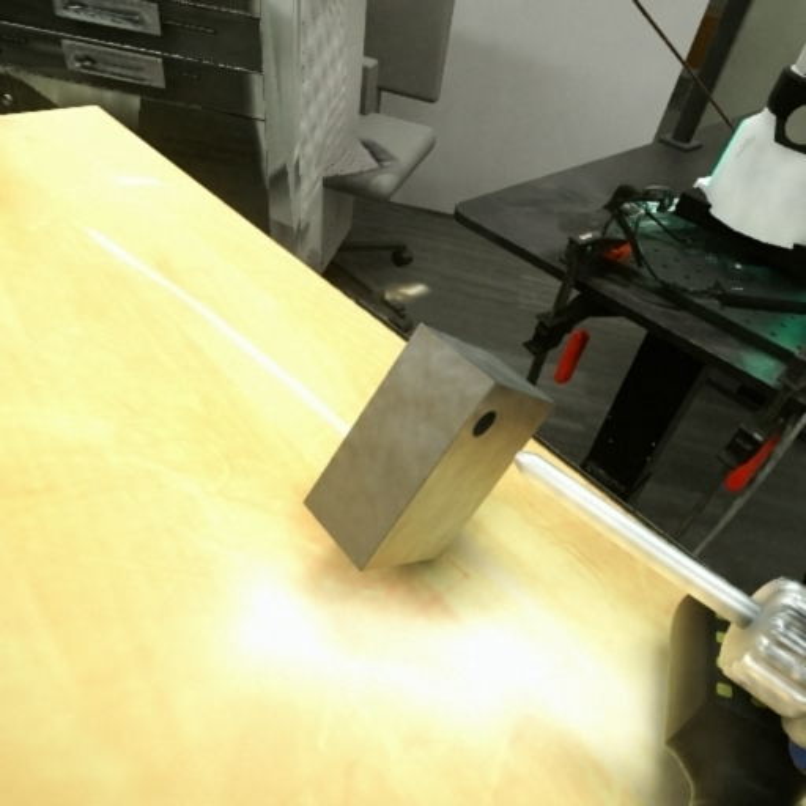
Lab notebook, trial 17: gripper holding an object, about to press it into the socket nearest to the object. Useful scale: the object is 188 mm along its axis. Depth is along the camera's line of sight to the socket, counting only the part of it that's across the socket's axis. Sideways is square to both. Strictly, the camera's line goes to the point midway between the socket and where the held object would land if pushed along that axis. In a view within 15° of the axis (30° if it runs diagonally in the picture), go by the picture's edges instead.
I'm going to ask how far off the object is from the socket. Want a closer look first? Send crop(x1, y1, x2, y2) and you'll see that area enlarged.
crop(410, 360, 620, 570)
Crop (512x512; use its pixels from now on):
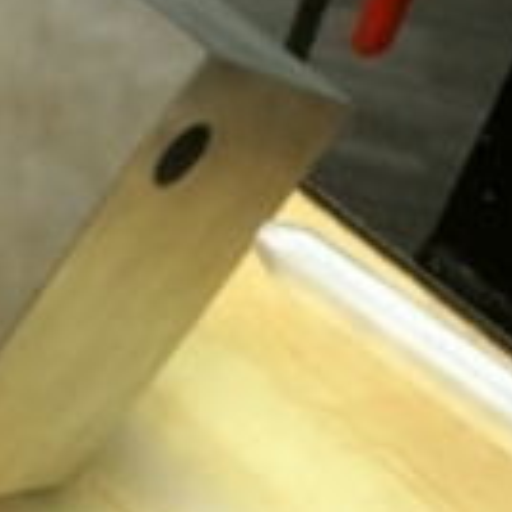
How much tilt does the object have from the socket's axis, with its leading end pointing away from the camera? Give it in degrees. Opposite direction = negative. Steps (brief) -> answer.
If it were straight, the object would be seen about 71° from end-on
It's seen about 80° from end-on
Its back end leans 80 - 71 = 9° away from the camera, so its leading end points towards the camera
Answer: -9
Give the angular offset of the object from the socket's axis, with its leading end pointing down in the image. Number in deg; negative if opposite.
5
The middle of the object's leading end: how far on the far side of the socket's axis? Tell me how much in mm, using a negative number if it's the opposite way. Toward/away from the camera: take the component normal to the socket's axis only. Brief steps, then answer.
Leading end at (260, 232), socket at (182, 154)
Gap along the axis ≈ 10.0 mm
Pushed straight in, it lands at (187, 168)
Its miss has a component of 12.6 px away from the camera
Scale that way ≈ 4.0 px/mm
Offset = 12.6 / 4.0 = 3.2 mm
Answer: 3.2
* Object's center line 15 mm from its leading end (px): (392, 326)
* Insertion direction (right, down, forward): [-0.64, -0.58, 0.51]
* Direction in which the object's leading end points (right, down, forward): [-0.75, -0.55, 0.36]
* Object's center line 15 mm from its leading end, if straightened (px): (380, 335)
